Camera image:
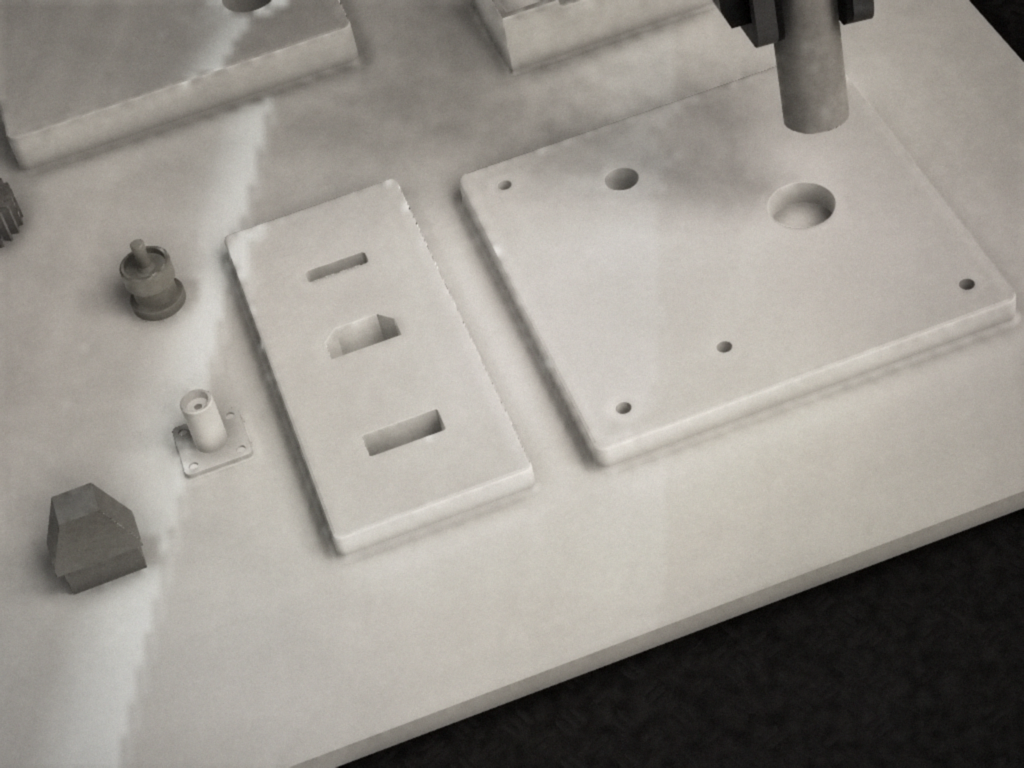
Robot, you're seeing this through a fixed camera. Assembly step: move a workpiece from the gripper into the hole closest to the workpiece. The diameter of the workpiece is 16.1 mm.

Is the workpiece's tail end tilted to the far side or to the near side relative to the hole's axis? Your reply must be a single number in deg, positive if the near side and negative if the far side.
-13
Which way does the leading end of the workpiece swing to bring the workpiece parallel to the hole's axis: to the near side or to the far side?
Far side
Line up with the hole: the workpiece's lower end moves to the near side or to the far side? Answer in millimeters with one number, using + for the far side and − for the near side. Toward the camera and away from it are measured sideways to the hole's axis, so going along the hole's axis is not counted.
+3
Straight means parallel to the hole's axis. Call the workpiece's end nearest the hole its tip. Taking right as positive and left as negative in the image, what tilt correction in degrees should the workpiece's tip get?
-3°
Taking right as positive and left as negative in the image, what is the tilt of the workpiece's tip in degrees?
3°
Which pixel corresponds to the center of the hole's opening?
(801,204)
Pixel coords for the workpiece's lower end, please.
(816,118)
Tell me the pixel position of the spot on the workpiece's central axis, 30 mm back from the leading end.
(803,7)
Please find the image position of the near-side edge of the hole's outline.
(802,227)
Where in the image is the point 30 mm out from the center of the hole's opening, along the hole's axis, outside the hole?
(795,115)
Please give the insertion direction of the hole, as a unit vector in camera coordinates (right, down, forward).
[0.15, 0.67, 0.72]
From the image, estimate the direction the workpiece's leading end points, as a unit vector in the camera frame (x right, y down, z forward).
[0.19, 0.82, 0.55]
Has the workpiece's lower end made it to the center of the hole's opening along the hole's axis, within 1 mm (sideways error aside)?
No
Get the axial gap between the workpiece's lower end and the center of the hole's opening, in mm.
31 mm
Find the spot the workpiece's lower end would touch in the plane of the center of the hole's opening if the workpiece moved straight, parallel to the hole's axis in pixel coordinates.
(822,210)
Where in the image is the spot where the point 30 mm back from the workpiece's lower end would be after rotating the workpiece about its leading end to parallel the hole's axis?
(810,21)
